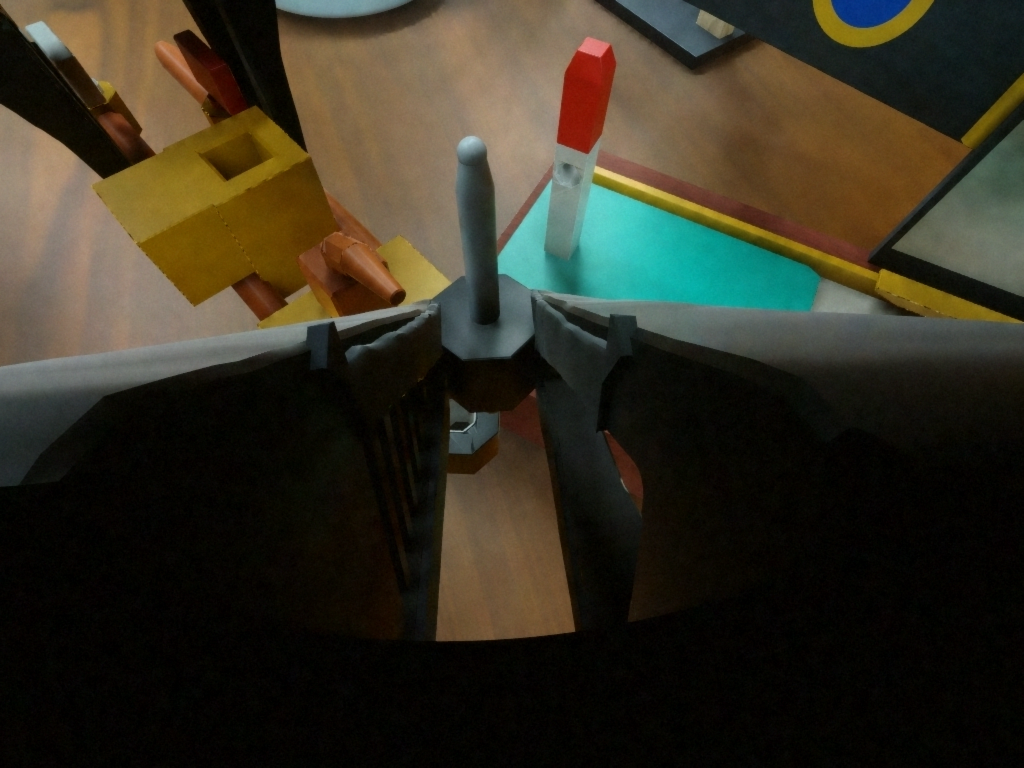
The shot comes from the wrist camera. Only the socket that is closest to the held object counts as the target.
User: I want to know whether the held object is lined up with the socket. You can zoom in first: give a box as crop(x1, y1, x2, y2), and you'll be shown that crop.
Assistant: crop(380, 290, 540, 450)
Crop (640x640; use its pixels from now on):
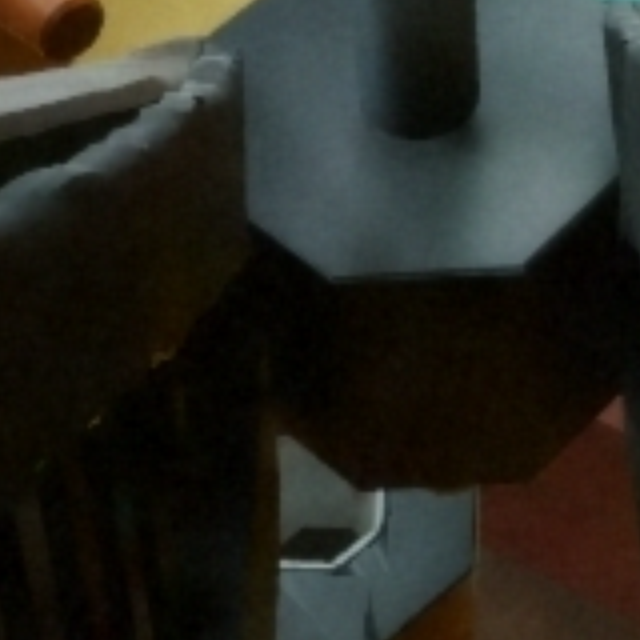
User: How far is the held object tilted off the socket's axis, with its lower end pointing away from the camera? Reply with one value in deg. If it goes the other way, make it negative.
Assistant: -7
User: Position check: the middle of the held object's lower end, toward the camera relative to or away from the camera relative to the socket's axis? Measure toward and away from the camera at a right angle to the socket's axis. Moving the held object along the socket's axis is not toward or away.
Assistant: Toward
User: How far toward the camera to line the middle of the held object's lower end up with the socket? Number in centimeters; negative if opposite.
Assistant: -0.31
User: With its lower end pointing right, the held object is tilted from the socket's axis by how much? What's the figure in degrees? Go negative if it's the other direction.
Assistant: 1
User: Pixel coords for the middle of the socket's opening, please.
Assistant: (310, 496)
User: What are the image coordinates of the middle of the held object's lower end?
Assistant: (449, 459)
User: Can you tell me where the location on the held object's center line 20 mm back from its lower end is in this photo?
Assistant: (431, 237)
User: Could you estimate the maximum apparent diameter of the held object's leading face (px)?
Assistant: 107 px
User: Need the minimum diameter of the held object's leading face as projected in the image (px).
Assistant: 92 px
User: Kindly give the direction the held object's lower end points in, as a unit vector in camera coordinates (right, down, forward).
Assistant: [0.01, 0.54, 0.84]
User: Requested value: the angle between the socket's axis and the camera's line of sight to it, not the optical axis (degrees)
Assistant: 23 deg
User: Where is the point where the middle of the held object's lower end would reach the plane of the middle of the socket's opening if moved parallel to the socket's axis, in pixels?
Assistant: (451, 529)
